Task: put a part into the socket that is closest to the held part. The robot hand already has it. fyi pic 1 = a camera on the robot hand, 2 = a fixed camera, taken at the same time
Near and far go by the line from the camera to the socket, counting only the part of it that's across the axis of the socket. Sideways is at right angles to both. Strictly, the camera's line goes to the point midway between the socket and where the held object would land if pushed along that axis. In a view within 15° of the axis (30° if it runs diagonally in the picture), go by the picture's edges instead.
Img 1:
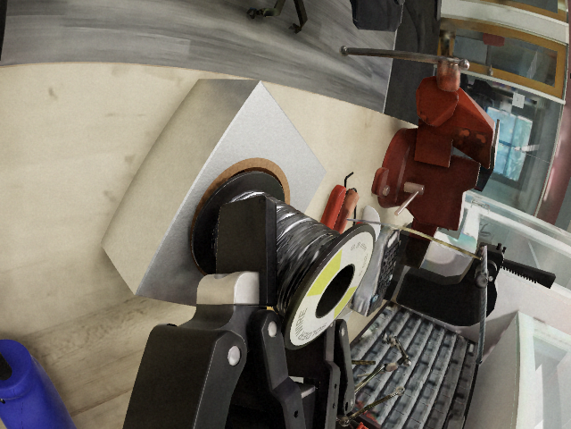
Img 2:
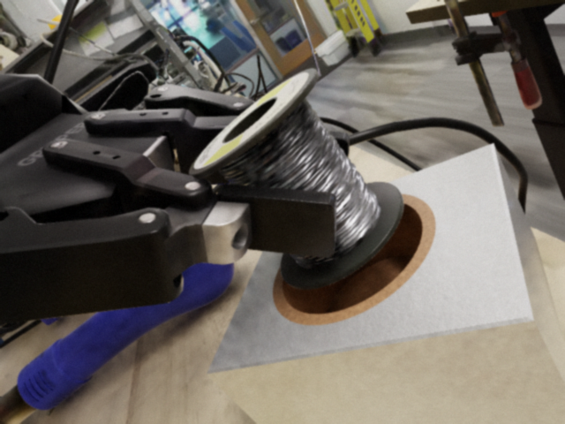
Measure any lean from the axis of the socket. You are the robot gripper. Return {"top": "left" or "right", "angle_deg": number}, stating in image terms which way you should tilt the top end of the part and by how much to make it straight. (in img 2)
{"top": "right", "angle_deg": 4}

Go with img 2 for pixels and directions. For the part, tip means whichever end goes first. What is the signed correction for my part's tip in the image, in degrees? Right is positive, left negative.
-4°

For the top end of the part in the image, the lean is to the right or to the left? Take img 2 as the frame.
left

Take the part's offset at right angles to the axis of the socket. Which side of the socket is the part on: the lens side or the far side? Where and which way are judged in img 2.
the far side

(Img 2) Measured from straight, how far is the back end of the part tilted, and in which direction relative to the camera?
2°, away from the camera
